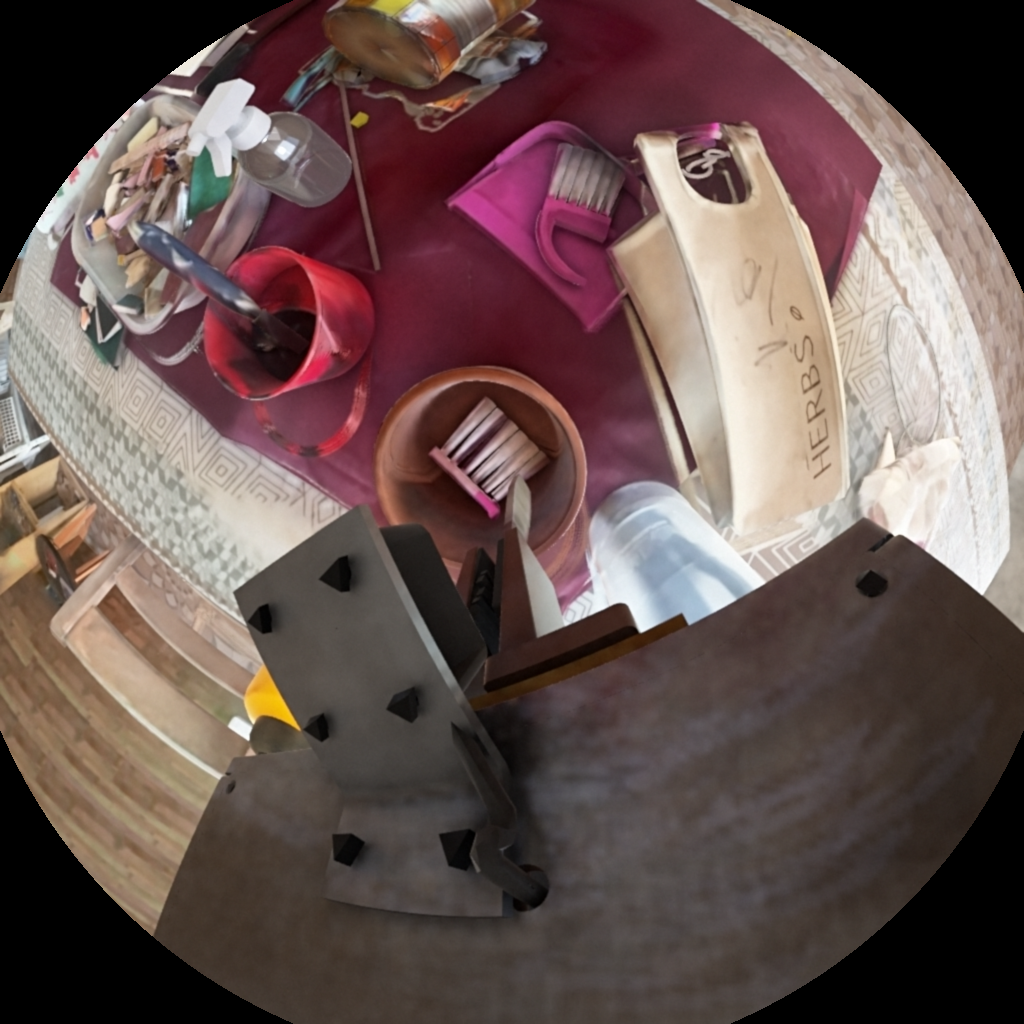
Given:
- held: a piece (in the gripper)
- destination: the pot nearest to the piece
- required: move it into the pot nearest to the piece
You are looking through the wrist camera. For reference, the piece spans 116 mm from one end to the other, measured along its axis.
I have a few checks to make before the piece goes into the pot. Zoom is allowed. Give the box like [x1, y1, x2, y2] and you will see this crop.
[190, 220, 730, 760]
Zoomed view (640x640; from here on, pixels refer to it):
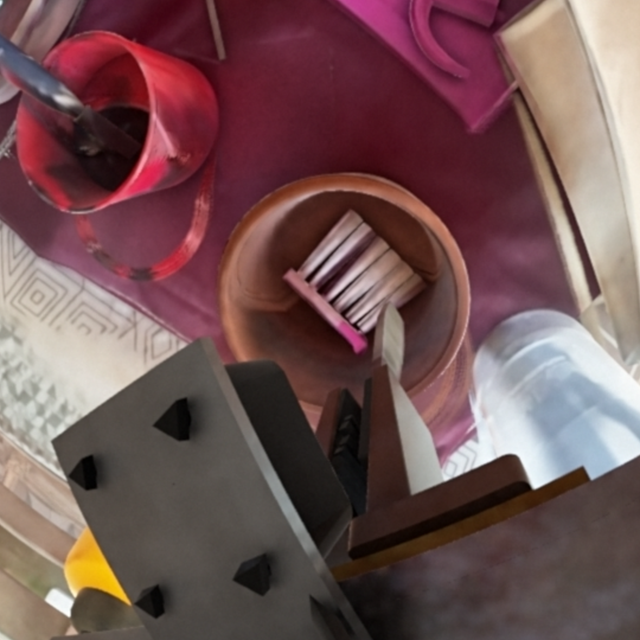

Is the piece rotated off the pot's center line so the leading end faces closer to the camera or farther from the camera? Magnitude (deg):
Farther, 2°

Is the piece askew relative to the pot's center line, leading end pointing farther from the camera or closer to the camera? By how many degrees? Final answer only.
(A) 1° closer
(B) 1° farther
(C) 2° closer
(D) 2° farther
D

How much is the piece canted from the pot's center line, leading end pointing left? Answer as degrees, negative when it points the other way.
-3

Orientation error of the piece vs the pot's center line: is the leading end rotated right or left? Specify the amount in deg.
Right, 3°

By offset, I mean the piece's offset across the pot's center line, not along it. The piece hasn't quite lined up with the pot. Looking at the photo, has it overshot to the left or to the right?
It has overshot to the right.

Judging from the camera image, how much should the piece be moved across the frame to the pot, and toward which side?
26.3 mm toward the left

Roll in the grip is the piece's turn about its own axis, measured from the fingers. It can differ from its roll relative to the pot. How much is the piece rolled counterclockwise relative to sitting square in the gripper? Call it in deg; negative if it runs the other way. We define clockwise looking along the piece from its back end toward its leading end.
1

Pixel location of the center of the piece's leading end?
[393, 313]

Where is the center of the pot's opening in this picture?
[338, 307]

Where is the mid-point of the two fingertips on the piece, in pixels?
[380, 416]

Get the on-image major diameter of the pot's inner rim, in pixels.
233 px

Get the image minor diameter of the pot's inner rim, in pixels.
218 px

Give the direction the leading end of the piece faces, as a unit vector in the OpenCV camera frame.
[0.06, -0.37, 0.93]

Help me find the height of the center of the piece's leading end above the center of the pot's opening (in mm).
5.6 mm

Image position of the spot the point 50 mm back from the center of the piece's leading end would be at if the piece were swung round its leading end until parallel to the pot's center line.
[394, 360]

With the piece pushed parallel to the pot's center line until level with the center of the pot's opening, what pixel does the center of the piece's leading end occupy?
[393, 309]
